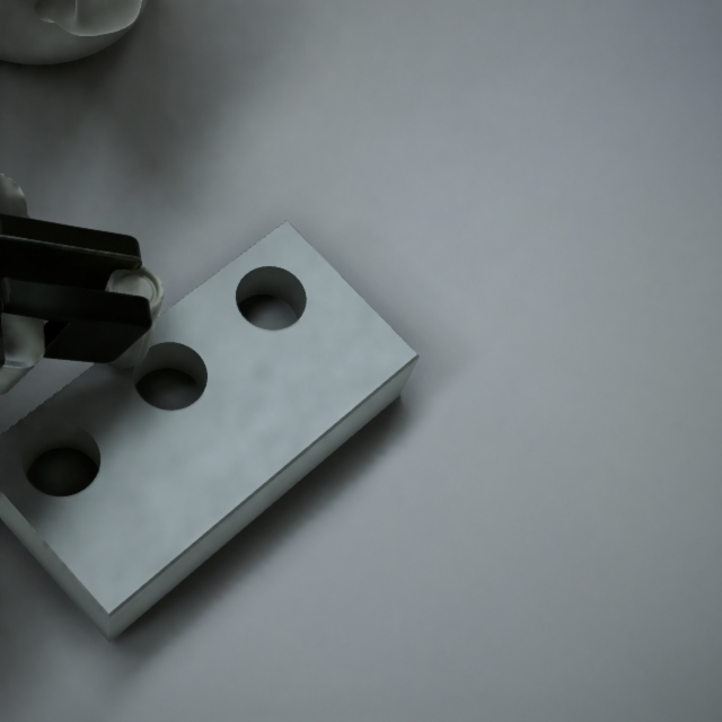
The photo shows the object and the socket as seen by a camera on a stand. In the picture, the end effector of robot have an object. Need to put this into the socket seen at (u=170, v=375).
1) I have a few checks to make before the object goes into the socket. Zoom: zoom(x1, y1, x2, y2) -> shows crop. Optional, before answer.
zoom(0, 190, 320, 510)
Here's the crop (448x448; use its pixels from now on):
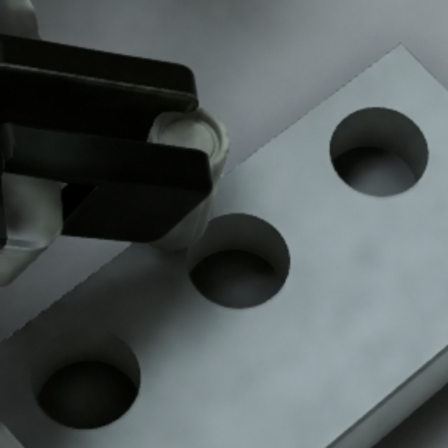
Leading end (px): (168, 215)
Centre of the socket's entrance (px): (238, 260)
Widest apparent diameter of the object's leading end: 81 px
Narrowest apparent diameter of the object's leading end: 69 px
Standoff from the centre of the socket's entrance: 1 mm
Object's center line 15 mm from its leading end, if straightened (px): (169, 179)
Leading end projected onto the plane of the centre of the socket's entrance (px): (168, 218)

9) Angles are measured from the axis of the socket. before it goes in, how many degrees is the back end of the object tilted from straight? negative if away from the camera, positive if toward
-4°

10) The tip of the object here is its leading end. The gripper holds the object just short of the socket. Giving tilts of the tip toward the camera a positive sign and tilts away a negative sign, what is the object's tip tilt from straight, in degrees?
+4°

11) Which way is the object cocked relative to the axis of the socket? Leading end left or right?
Left

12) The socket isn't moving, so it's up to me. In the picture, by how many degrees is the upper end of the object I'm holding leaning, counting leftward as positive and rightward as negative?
-7°

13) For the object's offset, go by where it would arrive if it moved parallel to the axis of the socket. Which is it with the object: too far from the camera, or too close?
Too far from the camera, 7 mm.
